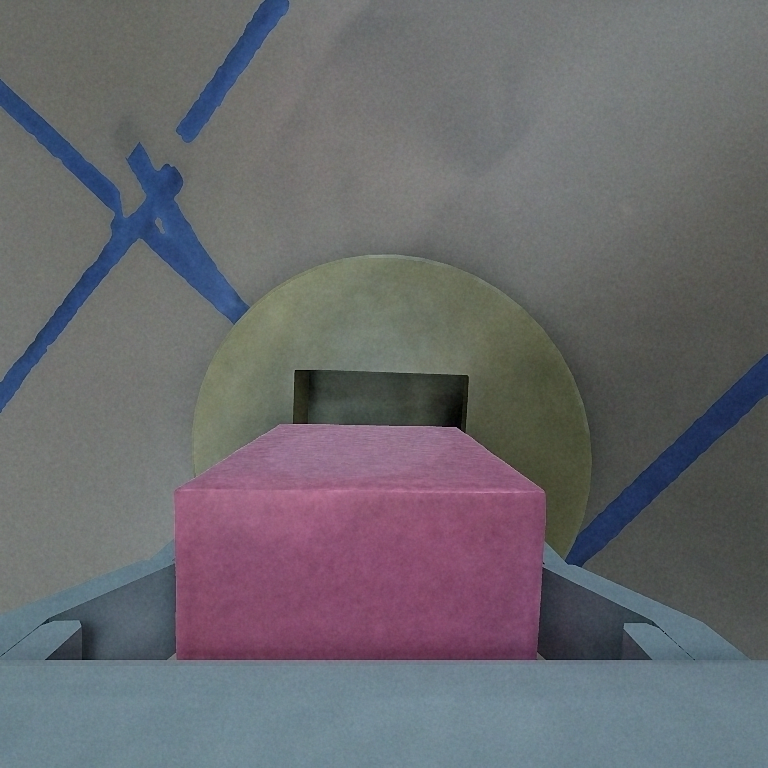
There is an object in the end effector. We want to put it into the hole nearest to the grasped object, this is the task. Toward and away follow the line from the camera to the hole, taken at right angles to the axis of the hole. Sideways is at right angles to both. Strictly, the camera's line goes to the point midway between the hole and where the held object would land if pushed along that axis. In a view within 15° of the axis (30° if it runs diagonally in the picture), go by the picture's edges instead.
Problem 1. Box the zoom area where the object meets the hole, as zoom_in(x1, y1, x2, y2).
zoom_in(160, 270, 610, 720)
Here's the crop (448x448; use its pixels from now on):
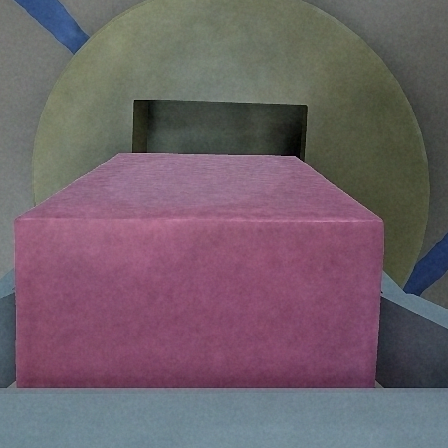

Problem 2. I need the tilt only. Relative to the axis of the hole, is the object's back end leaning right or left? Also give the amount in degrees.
Right, 9 degrees

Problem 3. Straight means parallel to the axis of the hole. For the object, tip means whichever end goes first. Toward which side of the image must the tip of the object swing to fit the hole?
Right

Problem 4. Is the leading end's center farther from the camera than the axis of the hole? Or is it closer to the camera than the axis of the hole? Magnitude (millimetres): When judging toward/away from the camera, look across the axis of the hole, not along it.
Farther, 15.1 mm

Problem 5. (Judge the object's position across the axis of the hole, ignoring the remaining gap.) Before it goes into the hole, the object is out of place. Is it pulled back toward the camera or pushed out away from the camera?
Pushed out
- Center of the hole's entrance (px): [214, 188]
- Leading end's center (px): [205, 241]
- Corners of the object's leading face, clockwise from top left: [117, 152], [294, 155], [288, 326], [115, 325]
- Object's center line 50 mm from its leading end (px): [198, 359]
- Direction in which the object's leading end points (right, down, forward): [-0.03, -0.05, 1.00]
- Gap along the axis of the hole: 7.2 mm
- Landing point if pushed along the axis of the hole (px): [208, 232]
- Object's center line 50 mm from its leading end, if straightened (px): [154, 356]
